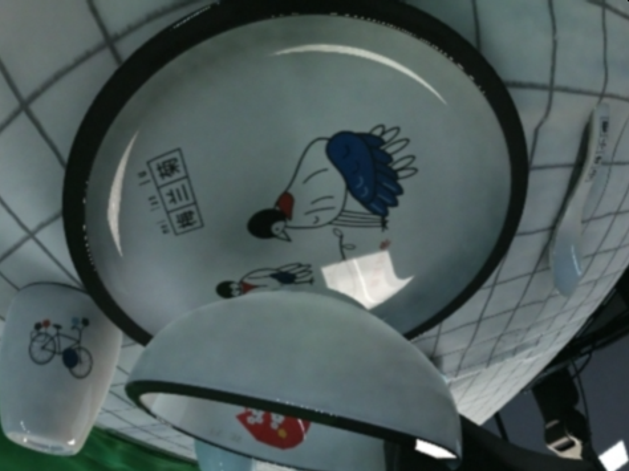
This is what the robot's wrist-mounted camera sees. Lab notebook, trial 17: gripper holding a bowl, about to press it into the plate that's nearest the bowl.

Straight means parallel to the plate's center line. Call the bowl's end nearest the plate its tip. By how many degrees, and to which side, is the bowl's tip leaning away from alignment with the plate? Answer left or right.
22 degrees, right
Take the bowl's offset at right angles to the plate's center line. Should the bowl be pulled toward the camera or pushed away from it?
pulled
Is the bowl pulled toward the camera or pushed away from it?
pushed
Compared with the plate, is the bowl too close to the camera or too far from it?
Too far
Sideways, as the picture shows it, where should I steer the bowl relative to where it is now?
Further right
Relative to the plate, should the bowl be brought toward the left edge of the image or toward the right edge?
It should be brought toward the right edge.
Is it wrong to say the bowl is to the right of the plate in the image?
Yes
